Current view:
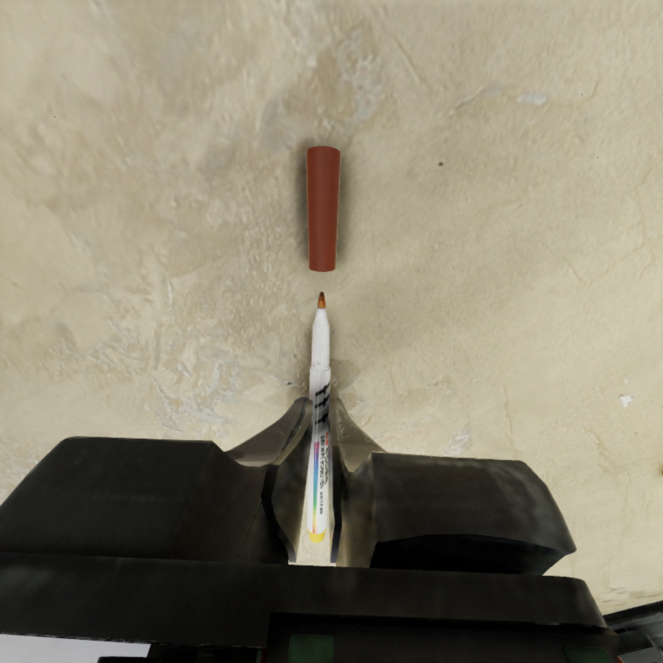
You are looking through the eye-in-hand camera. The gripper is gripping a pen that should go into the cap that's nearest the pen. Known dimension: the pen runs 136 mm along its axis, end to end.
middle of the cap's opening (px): (322, 268)
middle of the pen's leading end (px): (321, 291)
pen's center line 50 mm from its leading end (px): (319, 393)
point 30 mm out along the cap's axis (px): (321, 333)
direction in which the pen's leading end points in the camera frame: [0.03, -0.97, -0.23]
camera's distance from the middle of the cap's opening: 12.2 cm
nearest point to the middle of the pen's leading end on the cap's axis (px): (321, 298)
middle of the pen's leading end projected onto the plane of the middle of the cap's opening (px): (322, 262)
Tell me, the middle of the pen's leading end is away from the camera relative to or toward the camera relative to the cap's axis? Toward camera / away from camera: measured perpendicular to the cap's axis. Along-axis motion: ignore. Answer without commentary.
away
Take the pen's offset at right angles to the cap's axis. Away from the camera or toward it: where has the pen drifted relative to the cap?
Away from it
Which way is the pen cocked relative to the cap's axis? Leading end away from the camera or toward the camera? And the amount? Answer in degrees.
away, 14°
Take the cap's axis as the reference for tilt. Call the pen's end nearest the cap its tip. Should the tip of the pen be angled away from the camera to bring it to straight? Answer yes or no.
no
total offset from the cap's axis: 8.5 mm
